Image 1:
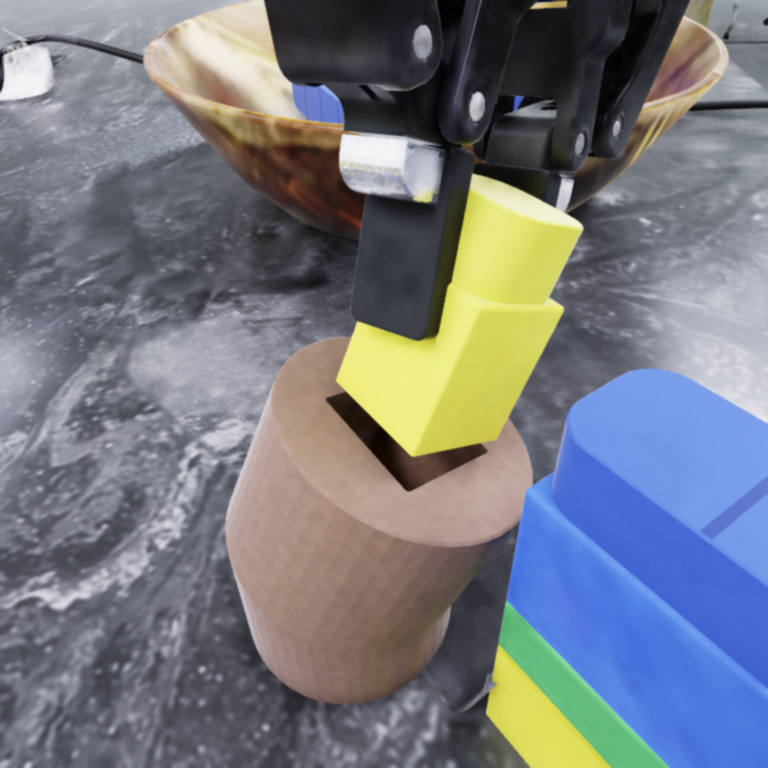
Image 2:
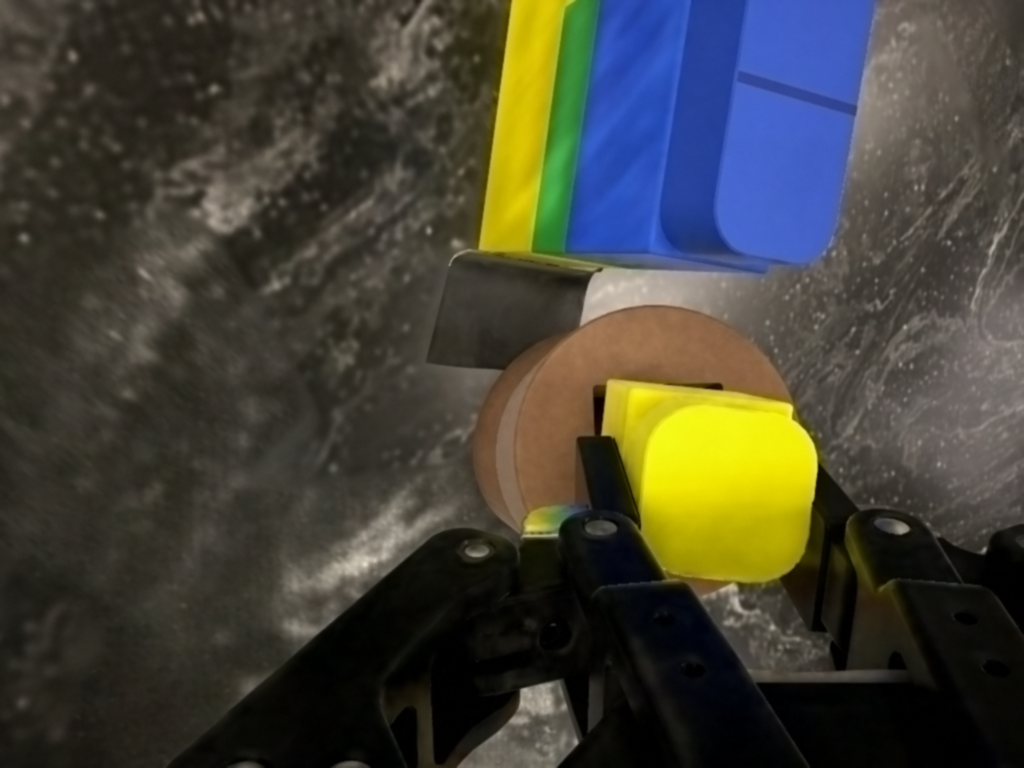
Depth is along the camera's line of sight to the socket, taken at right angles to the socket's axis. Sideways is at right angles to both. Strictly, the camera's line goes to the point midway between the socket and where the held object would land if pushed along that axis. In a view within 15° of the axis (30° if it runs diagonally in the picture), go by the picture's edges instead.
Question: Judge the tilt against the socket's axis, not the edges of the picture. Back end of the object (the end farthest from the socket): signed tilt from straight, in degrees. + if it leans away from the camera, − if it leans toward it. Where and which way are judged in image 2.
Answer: -7°
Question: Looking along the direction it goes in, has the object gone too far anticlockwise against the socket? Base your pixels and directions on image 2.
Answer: No
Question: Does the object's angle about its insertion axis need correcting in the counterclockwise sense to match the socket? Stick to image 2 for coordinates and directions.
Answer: Yes.
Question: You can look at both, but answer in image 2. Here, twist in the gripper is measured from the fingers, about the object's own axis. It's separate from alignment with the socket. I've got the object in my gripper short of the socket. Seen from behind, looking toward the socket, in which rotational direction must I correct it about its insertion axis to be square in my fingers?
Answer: Counter-clockwise
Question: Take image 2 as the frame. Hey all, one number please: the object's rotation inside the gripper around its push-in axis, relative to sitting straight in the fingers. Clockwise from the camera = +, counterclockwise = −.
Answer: 6°
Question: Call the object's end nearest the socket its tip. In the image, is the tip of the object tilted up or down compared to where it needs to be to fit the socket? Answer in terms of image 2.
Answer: up
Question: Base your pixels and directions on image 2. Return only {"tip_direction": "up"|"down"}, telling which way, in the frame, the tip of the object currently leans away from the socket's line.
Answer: {"tip_direction": "up"}
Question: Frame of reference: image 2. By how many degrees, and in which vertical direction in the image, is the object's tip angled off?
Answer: 8° up
